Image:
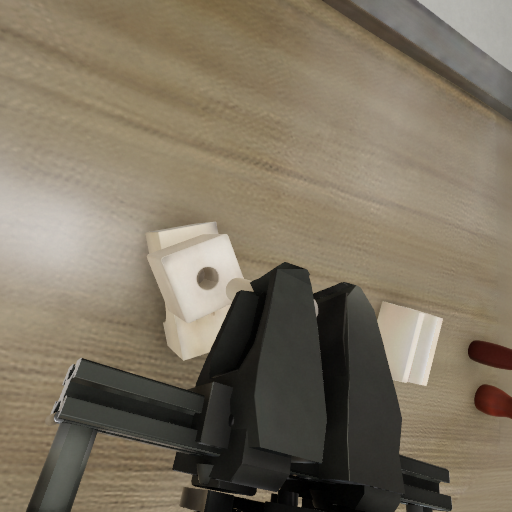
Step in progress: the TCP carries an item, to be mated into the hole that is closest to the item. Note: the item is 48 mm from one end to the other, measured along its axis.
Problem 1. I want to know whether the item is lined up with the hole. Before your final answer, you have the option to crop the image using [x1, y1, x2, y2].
[180, 220, 280, 320]
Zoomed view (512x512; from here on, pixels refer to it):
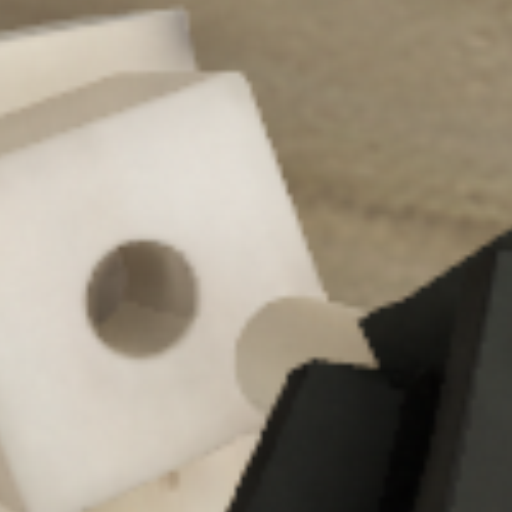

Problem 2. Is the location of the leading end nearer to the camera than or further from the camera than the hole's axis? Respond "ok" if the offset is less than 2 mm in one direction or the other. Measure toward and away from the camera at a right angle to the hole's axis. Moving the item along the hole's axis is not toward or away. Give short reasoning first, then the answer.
Leading end at (291, 357), hole at (144, 299)
Gap along the axis ≈ 19.8 mm
Pushed straight in, it lands at (192, 329)
Its miss has a component of 54.7 px further from the camera
Scale that way ≈ 11.55 px/mm
Offset = 54.7 / 11.55 = 4.7 mm
=> further

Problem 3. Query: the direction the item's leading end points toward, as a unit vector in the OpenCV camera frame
[-0.42, -0.05, 0.91]

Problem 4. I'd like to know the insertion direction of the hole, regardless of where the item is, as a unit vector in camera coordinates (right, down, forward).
[-0.45, -0.04, 0.89]
